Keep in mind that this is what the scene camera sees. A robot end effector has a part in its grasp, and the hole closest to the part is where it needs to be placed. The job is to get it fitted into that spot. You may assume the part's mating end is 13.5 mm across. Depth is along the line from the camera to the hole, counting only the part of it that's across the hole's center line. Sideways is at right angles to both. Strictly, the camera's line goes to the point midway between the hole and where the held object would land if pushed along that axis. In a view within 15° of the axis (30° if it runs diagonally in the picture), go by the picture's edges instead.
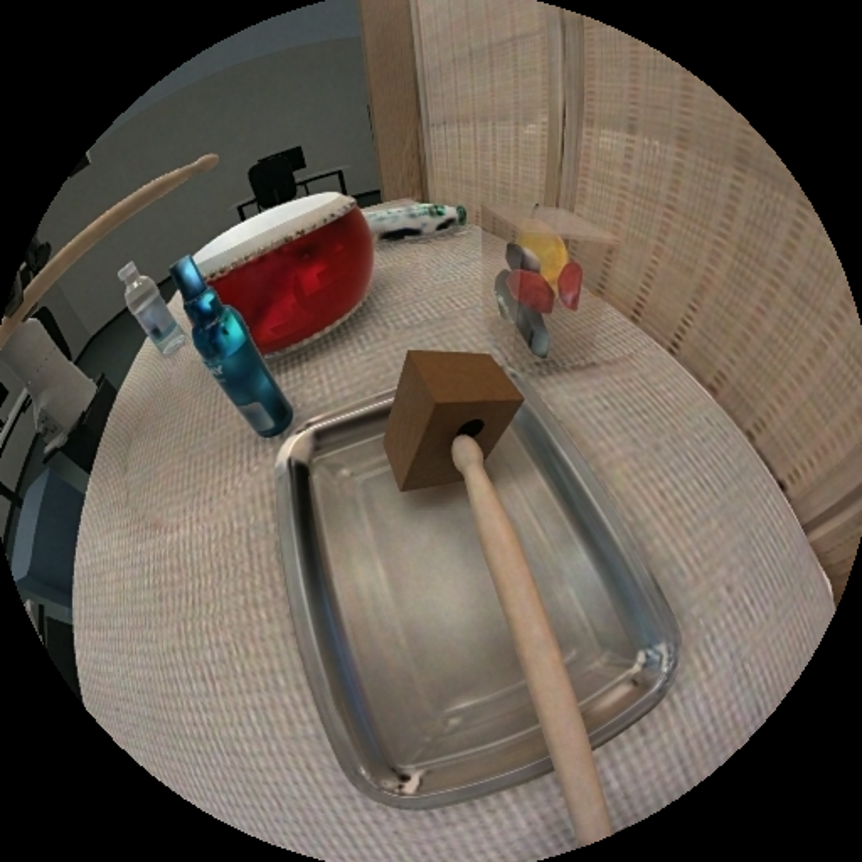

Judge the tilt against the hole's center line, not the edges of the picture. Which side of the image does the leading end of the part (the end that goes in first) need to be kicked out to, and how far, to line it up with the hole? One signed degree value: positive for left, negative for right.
6°
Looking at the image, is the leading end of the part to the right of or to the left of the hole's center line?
Left
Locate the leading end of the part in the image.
[460, 437]
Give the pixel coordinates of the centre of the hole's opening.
[470, 429]
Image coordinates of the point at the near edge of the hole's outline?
[466, 422]
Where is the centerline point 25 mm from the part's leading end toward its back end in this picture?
[477, 483]
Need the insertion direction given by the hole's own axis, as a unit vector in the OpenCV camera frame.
[-0.35, -0.74, 0.57]
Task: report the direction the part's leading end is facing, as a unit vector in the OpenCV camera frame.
[-0.26, -0.79, 0.56]
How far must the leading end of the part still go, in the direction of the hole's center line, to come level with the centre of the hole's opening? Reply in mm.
1.7 mm
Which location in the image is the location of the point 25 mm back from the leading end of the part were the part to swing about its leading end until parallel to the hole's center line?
[483, 480]
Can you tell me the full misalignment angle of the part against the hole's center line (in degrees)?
6
